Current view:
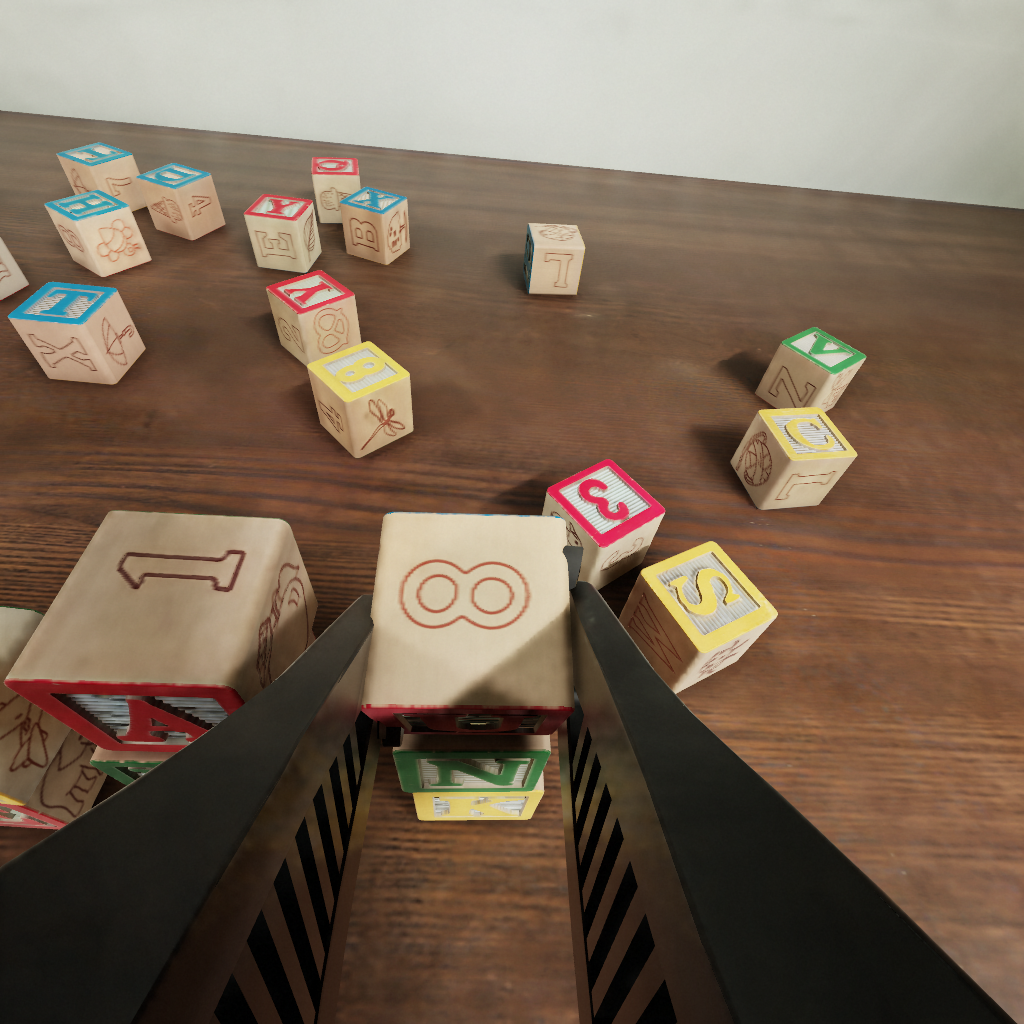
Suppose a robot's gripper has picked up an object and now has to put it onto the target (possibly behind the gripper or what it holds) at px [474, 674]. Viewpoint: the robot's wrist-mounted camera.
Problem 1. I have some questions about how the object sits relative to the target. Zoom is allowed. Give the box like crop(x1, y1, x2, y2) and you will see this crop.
crop(260, 470, 660, 870)
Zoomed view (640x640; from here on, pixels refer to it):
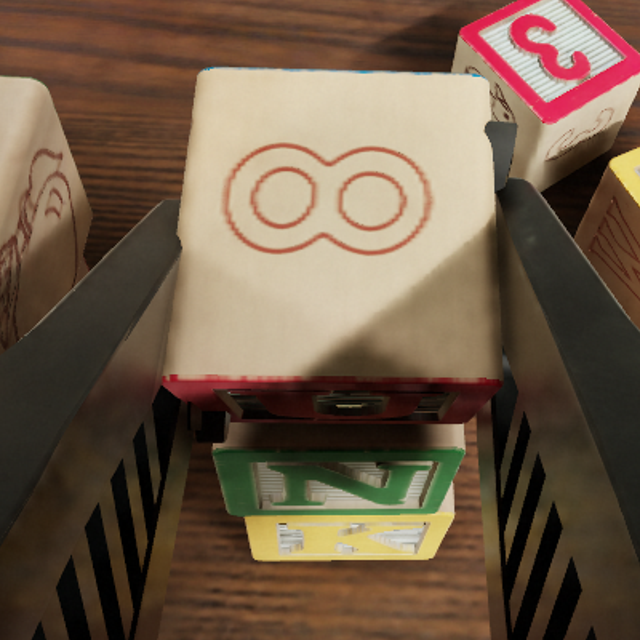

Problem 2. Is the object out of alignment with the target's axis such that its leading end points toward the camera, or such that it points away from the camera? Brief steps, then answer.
If it were straight, the object would be seen about 26° from end-on
It's seen about 14° from end-on
Its upper end leans 26 - 14 = 12° toward the camera, so its leading end points away from the camera
Answer: Away

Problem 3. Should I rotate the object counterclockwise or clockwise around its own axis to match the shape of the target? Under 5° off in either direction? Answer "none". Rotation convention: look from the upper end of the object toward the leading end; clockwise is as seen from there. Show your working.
Across its leading end, its midline runs from (220, 290) to (462, 293)
Matched to the target, that would run from (220, 292) to (462, 291)
So it's rolled about 1° clockwise
Answer: none

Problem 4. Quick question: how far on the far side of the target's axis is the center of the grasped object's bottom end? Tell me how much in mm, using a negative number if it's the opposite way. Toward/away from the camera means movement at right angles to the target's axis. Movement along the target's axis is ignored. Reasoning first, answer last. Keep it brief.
Leading end at (342, 292), target at (342, 326)
Gap along the axis ≈ 6.1 mm
Pushed straight on, it lands at (340, 313)
Its miss has a component of 12.9 px away from the camera
Scale that way ≈ 7.55 px/mm
Offset = 12.9 / 7.55 = 1.7 mm
Answer: 1.7

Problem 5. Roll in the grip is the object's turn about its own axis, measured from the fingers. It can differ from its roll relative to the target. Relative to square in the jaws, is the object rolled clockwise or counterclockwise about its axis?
Clockwise

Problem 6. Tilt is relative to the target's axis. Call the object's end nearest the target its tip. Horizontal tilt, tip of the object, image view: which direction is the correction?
Left
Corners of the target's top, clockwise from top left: (236, 218), (450, 222), (467, 452), (211, 453)
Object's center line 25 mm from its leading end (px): (339, 227)
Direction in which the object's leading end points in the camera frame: [-0.05, 0.47, 0.88]
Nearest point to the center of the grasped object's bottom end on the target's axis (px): (344, 305)
